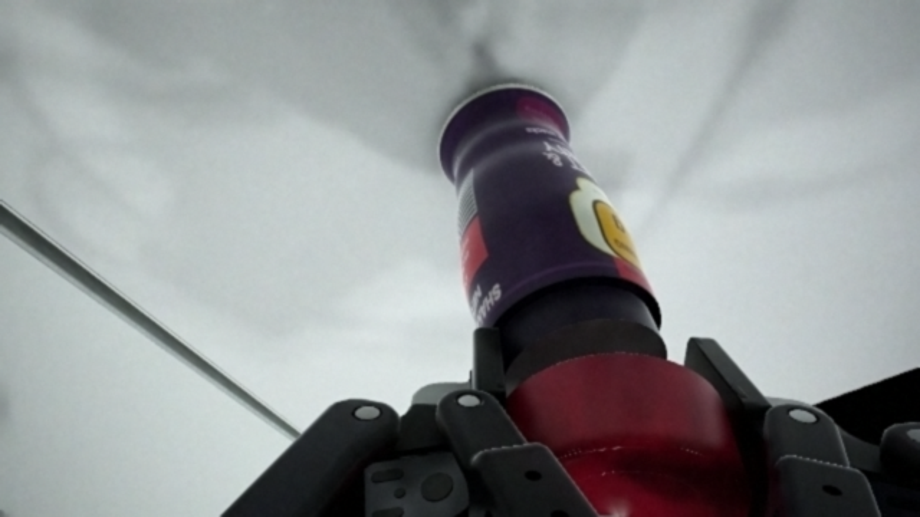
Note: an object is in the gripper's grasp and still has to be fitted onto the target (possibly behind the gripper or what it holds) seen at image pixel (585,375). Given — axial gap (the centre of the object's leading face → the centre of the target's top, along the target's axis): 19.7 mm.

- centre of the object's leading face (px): (607, 431)
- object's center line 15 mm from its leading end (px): (617, 491)
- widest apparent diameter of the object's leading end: 232 px
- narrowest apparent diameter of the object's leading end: 143 px
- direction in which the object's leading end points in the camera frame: [0.04, -0.61, 0.79]
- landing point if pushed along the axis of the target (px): (582, 362)
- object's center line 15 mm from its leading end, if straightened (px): (629, 494)
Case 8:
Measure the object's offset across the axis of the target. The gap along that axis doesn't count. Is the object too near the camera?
Yes
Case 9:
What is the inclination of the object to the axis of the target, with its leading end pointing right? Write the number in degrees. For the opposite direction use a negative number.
8
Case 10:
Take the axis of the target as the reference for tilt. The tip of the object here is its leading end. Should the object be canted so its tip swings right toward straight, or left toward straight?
Left
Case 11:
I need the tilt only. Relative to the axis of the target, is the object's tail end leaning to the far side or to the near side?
near side
